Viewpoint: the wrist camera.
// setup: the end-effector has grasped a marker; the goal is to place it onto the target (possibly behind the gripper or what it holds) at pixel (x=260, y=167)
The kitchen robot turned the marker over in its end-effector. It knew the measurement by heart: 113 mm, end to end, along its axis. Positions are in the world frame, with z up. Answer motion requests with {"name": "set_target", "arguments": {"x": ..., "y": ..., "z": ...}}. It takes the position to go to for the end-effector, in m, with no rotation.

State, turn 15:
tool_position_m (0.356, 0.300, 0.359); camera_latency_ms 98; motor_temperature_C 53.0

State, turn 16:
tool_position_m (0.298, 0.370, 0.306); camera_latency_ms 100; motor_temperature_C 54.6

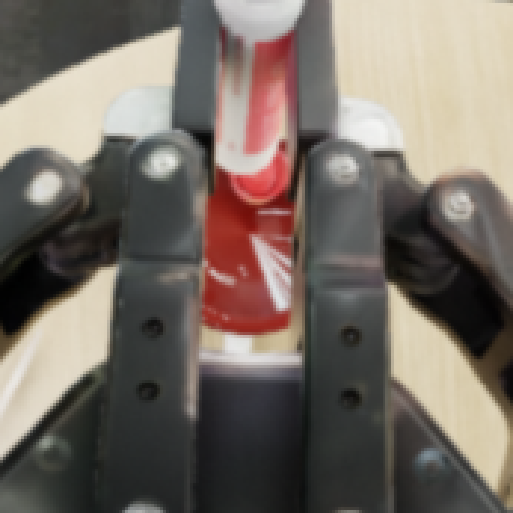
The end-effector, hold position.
{"name": "set_target", "arguments": {"x": 0.298, "y": 0.370, "z": 0.306}}

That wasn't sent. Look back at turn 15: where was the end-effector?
(0.356, 0.300, 0.359)

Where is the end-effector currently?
(0.298, 0.370, 0.306)

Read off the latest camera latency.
100 ms
